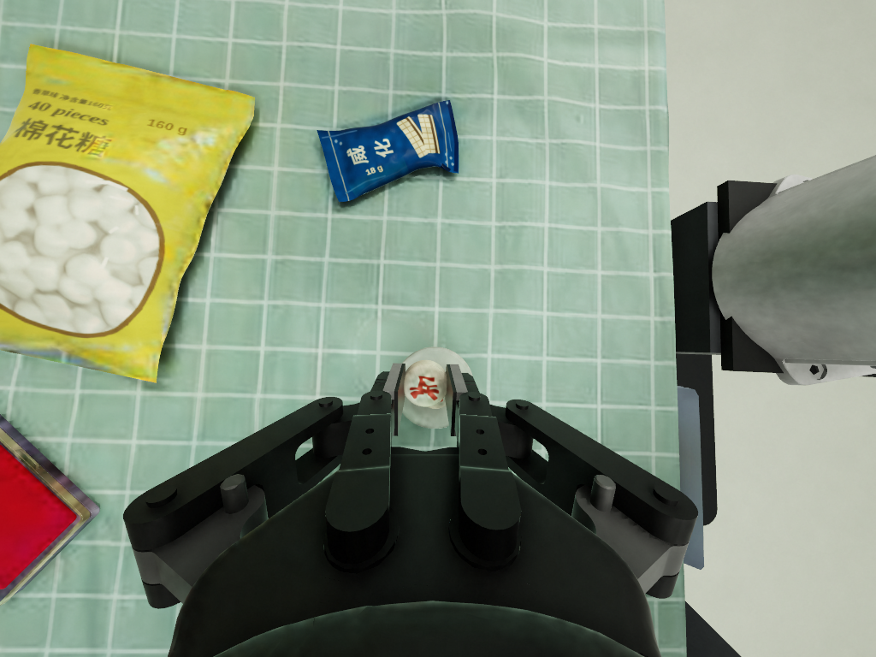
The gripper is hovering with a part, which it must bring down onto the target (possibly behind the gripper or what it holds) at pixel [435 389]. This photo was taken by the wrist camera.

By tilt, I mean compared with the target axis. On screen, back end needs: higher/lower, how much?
Higher, 15°
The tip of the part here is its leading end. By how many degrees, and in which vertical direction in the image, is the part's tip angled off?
15° up
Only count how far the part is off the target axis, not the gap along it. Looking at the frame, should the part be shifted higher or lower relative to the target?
Lower
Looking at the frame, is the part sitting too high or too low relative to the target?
Too high
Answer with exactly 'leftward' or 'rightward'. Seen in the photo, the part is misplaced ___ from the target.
leftward
